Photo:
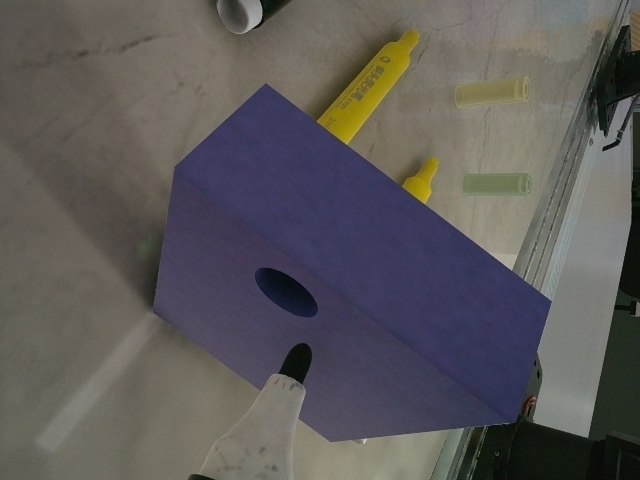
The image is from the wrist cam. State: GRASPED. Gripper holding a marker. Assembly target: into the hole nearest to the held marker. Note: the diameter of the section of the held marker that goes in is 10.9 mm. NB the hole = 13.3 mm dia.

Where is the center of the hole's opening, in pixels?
(285, 293)

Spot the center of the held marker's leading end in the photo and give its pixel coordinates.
(305, 344)

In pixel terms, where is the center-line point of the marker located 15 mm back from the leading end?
(270, 425)

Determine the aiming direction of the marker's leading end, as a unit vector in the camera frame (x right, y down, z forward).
[0.36, -0.72, 0.59]

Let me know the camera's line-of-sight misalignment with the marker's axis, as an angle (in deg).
66

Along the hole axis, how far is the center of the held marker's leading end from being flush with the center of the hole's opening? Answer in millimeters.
4.6 mm

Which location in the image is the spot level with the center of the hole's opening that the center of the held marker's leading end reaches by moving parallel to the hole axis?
(318, 323)

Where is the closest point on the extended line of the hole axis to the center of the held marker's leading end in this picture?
(271, 313)

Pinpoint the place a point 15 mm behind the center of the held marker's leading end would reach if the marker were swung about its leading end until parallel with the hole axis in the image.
(258, 419)

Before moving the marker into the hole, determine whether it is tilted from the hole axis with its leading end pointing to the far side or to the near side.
far side

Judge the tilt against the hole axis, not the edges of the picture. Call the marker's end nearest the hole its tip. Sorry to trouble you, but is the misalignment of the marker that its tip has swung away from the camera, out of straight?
Yes

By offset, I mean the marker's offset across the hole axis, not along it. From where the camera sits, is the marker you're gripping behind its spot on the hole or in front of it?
Behind

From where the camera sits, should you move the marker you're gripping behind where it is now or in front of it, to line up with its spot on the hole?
In front

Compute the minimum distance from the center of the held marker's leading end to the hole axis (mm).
8.5
